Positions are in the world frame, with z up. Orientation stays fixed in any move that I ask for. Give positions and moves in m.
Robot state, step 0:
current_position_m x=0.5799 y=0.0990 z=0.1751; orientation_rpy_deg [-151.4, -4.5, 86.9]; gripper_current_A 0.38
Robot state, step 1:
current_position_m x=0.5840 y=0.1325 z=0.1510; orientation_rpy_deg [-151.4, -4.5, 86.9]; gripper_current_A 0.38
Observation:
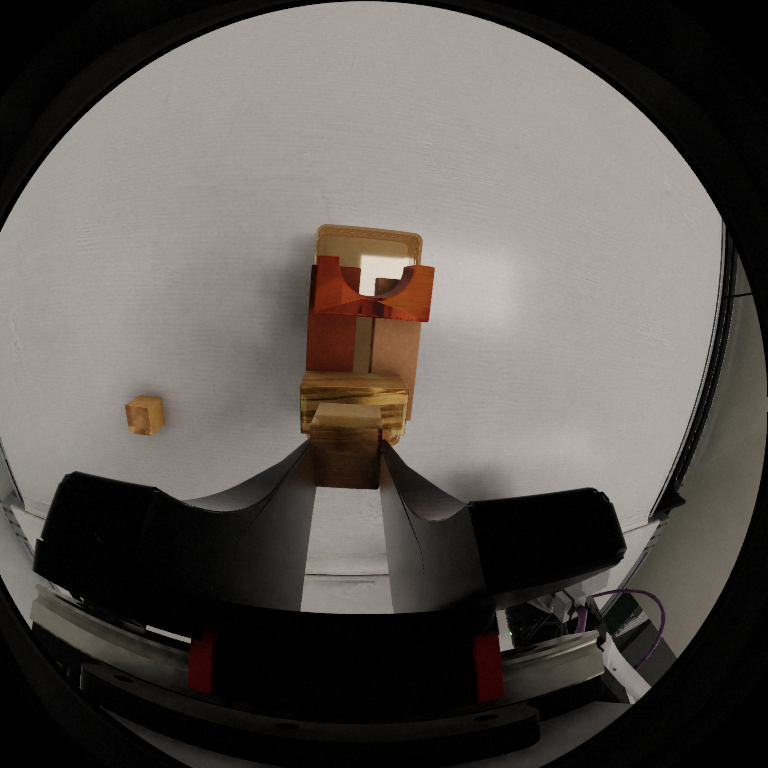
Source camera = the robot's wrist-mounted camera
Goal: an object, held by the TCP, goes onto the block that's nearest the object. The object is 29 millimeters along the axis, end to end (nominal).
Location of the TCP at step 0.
x=0.5799 y=0.0990 z=0.1751
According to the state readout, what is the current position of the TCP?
x=0.5840 y=0.1325 z=0.1510
